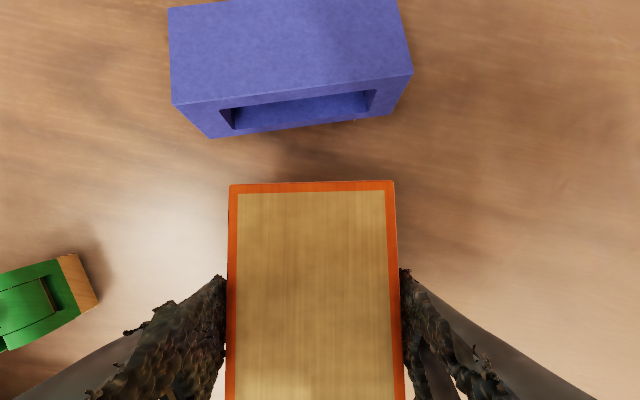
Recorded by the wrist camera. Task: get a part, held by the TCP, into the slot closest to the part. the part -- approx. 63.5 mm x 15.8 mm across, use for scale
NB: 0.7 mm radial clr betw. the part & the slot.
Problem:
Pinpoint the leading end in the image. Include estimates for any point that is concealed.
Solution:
x=311, y=184
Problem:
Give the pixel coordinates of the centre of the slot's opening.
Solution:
x=300, y=110
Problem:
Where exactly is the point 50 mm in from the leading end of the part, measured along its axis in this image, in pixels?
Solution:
x=313, y=311
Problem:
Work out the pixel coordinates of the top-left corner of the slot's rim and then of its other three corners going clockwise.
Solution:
x=217, y=109, x=377, y=88, x=368, y=111, x=233, y=130
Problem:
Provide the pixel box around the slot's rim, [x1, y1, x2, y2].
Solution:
[217, 88, 377, 130]
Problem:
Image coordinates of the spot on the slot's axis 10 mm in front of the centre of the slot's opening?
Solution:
x=303, y=131
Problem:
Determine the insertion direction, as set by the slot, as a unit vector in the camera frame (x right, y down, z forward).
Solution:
[-0.15, -0.97, 0.17]
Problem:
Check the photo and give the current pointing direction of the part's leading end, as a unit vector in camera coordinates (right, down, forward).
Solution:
[-0.02, -0.99, 0.10]
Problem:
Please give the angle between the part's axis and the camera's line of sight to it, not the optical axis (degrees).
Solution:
80°
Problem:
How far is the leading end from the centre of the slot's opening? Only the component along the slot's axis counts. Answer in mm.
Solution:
33.7 mm
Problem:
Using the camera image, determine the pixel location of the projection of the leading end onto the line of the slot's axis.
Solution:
x=311, y=185
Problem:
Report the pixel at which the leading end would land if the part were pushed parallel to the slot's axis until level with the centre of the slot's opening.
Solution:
x=300, y=110
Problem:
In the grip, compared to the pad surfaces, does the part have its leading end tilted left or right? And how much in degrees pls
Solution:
left, 1°
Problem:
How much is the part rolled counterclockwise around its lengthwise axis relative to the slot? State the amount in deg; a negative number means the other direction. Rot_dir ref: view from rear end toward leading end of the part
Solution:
2
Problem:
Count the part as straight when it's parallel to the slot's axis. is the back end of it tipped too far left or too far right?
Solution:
left
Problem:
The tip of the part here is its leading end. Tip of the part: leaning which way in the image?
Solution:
Right
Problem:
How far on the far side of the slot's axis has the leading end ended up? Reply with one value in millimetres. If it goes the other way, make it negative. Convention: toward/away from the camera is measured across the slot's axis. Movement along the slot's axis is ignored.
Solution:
0.0
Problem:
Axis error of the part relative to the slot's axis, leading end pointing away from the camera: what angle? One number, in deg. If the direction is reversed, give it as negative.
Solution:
-4
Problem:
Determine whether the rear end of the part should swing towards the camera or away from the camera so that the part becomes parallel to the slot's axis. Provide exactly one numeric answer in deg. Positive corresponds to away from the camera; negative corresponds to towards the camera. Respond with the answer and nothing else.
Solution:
-4
